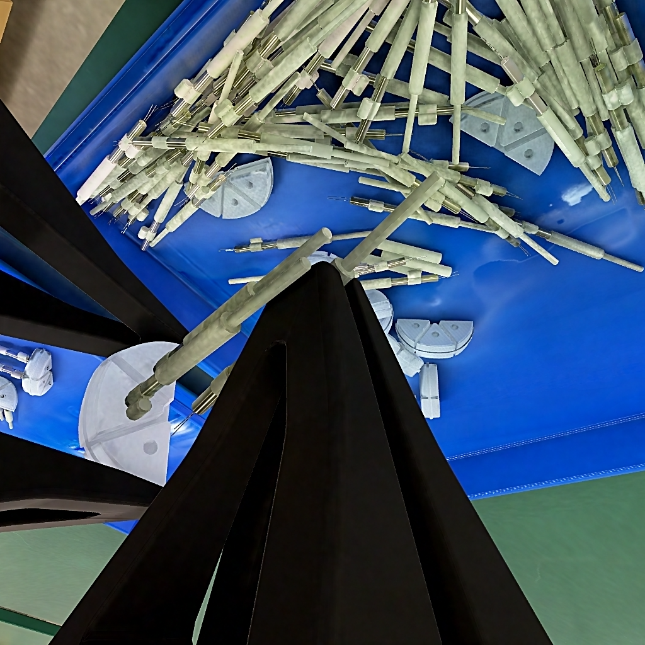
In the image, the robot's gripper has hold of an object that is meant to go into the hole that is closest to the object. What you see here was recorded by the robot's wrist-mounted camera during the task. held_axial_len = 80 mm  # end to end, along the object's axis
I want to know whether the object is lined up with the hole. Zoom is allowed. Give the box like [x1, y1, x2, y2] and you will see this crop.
[120, 370, 240, 490]
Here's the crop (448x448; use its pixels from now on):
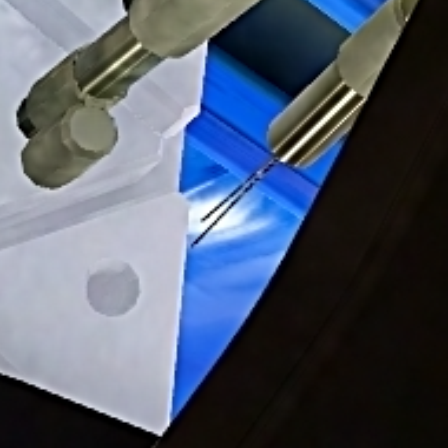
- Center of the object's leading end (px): (197, 233)
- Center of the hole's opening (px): (109, 288)
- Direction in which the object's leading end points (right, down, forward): [-0.65, 0.59, 0.49]
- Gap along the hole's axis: 7 mm
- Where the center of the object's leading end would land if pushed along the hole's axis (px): (142, 267)
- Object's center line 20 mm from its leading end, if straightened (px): (376, 121)
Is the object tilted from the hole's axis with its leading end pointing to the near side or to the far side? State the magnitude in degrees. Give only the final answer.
Near side, 6°
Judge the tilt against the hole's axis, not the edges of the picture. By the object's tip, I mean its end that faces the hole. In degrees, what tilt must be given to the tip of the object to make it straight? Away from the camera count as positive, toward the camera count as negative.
+6°
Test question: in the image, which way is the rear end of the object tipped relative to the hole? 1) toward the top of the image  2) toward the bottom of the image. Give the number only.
1
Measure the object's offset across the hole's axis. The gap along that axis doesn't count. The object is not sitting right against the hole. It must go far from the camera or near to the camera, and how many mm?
Near to the camera, by 3 mm.
